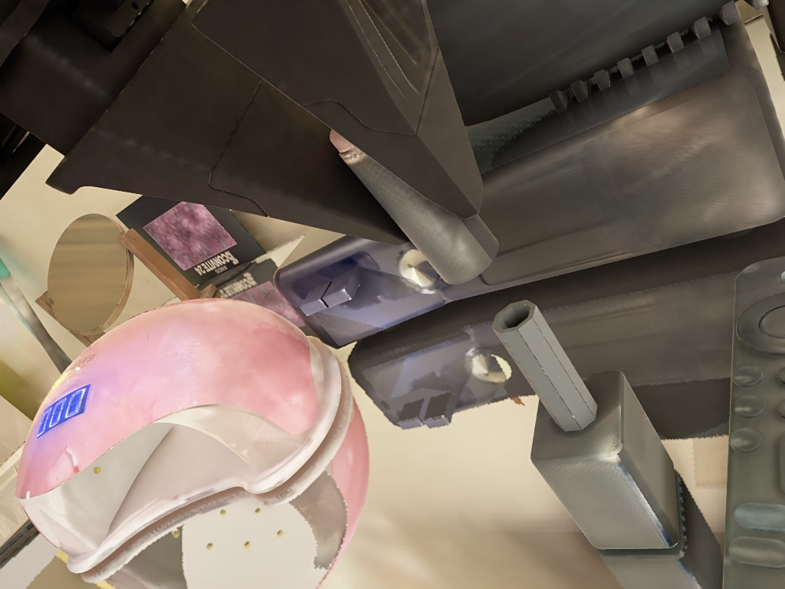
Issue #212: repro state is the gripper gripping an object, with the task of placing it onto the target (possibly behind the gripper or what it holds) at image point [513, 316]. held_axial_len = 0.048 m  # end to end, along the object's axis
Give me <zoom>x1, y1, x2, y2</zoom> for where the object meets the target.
<zoom>340, 150, 580, 390</zoom>
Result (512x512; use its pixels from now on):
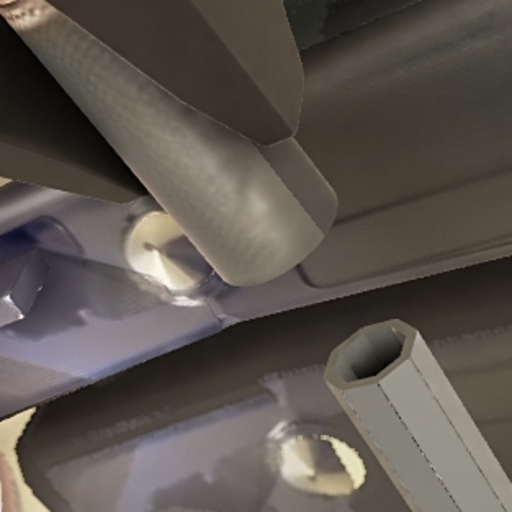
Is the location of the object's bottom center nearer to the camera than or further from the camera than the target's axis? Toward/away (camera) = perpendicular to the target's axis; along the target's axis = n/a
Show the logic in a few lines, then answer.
Bottom at [276, 233], target at [369, 354]
Gap along the axis ≈ 18.4 mm
Pushed straight on, it lands at [347, 343]
Its miss has a component of 20.7 px further from the camera
Scale that way ≈ 4.17 px/mm
Offset = 20.7 / 4.17 = 5.0 mm
So: Further
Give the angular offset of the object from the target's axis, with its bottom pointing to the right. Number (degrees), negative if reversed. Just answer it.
5
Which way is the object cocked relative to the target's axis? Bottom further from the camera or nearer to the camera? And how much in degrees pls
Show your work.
Bottom at [276, 233]
20 mm back along its center line: [181, 114]
If it were straight, that would be at [190, 100]
The difference has a component of 5.2 px nearer to the camera
At about 2.55 px/mm, that's 5.2 / 2.55 = 2.0 mm
Its top leans asin(2.0 / 20) = 6° that way, so its bottom points further from the camera
So: 6° further
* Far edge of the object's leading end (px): [257, 205]
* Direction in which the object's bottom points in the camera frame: [0.61, 0.65, 0.46]
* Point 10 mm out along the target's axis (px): [330, 294]
